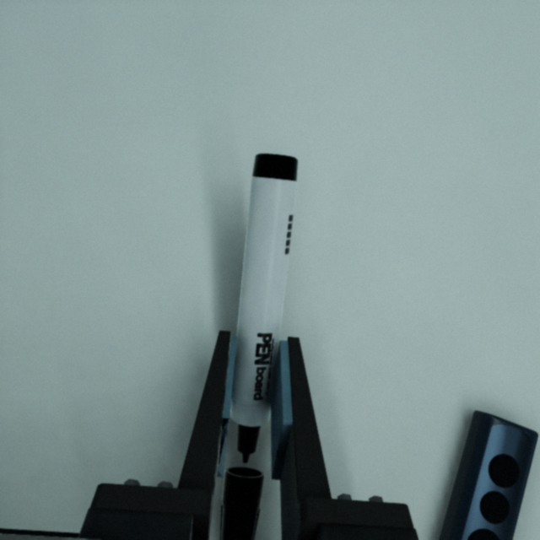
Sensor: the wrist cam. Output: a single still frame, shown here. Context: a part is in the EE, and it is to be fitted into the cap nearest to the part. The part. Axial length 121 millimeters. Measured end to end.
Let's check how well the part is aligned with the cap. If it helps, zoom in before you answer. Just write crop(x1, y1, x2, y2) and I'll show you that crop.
crop(180, 370, 290, 480)
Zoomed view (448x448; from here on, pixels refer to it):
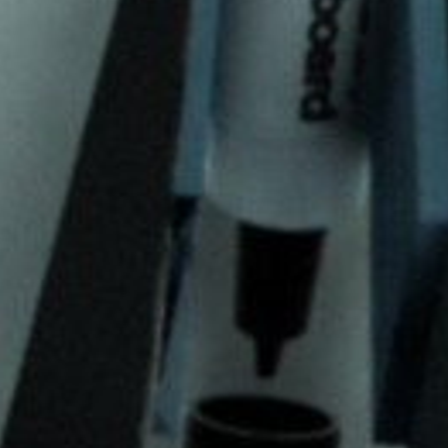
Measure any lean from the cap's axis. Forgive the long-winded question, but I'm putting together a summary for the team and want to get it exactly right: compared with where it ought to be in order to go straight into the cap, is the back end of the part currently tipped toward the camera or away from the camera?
Toward
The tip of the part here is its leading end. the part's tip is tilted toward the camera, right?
no
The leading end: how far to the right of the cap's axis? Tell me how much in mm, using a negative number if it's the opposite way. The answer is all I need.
0
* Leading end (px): (265, 372)
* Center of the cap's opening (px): (264, 414)
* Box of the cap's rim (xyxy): [197, 395, 330, 435]
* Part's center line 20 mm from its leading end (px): (284, 187)
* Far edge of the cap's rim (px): (266, 396)
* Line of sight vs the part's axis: 56°
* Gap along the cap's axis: 4 mm
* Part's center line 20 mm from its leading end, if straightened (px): (289, 164)
